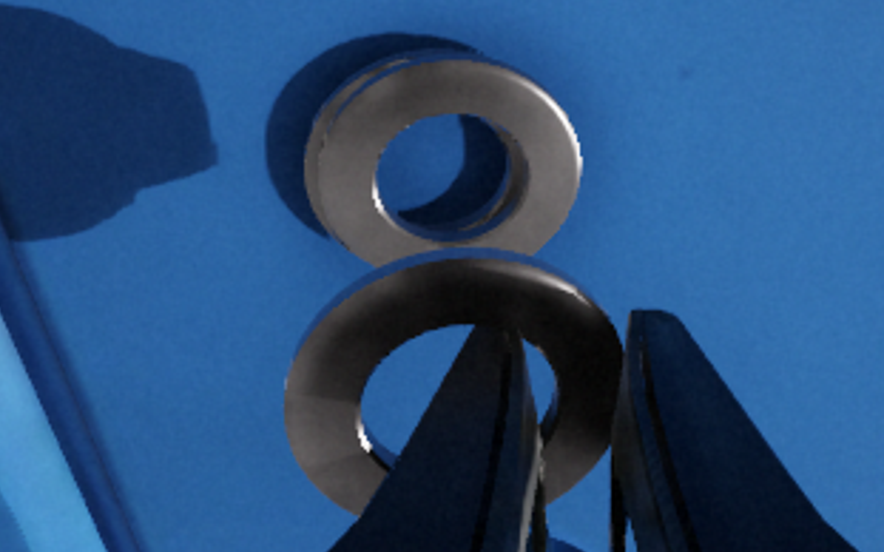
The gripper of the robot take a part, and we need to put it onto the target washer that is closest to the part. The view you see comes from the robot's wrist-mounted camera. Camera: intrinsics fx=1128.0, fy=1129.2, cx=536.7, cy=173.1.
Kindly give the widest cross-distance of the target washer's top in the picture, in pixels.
263 px

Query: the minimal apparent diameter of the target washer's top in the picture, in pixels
221 px

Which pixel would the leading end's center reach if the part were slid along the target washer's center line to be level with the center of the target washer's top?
(434,185)

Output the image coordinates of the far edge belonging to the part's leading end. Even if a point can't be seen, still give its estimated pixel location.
(474,514)

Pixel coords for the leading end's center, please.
(457,390)

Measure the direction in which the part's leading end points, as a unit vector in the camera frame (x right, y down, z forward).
[-0.16, -0.46, 0.87]

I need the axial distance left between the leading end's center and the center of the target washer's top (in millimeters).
33.9 mm

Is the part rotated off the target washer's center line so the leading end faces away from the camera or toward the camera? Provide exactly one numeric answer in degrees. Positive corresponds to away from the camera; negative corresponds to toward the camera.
+4

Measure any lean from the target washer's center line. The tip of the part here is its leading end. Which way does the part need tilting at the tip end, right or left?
Right

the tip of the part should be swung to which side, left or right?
right

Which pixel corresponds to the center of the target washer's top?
(451,181)

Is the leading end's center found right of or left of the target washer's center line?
Left

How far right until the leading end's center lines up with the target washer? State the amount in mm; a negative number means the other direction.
+2.0

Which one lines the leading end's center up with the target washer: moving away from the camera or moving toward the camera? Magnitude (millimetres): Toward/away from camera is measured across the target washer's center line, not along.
Toward, 0.2 mm
